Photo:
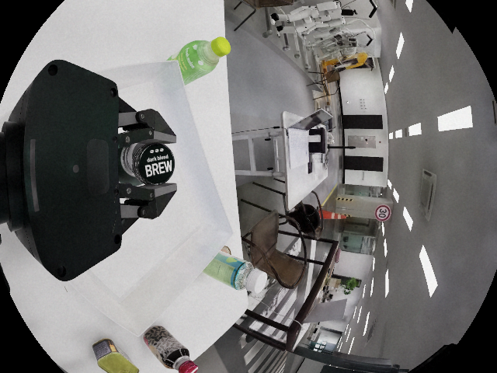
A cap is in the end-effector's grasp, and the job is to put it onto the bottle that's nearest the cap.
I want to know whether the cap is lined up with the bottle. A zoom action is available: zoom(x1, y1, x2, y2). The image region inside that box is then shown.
zoom(90, 110, 190, 210)
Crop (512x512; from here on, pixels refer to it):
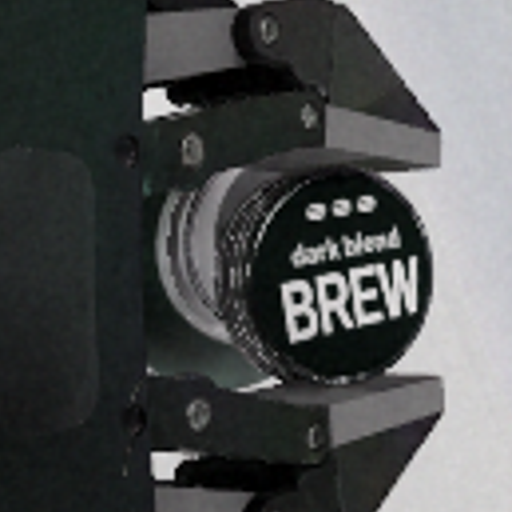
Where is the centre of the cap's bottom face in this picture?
[306, 277]
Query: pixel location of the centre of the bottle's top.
[294, 236]
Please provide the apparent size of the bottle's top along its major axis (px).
175 px
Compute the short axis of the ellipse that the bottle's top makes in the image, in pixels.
151 px
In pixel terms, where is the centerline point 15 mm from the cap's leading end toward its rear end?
[339, 275]
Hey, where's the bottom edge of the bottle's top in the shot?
[302, 324]
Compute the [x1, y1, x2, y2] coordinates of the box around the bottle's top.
[216, 149, 367, 323]
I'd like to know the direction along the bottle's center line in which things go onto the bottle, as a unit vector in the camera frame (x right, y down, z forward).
[-0.82, -0.07, 0.57]
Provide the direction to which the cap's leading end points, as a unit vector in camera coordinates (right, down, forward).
[-0.81, -0.08, 0.58]
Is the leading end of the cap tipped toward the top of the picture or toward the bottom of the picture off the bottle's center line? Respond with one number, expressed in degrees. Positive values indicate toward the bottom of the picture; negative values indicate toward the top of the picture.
-0.3
